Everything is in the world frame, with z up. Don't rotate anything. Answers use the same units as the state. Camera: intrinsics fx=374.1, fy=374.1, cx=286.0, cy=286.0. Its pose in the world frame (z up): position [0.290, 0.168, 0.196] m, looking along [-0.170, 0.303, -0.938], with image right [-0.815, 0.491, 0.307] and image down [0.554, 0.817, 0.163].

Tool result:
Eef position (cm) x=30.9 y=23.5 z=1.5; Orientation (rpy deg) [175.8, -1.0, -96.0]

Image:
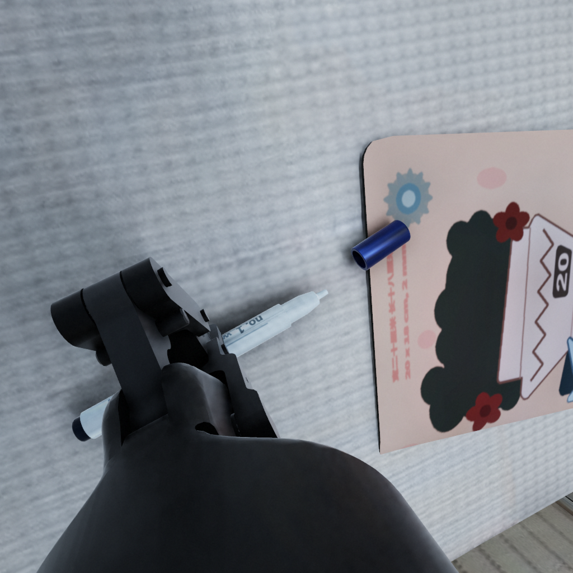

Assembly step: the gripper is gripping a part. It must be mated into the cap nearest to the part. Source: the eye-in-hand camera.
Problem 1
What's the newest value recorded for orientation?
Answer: [175.8, -1.0, -96.0]
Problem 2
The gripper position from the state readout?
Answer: x=30.9 y=23.5 z=1.5
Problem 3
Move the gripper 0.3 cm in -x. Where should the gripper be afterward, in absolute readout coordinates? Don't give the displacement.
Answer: x=30.6 y=23.5 z=1.5
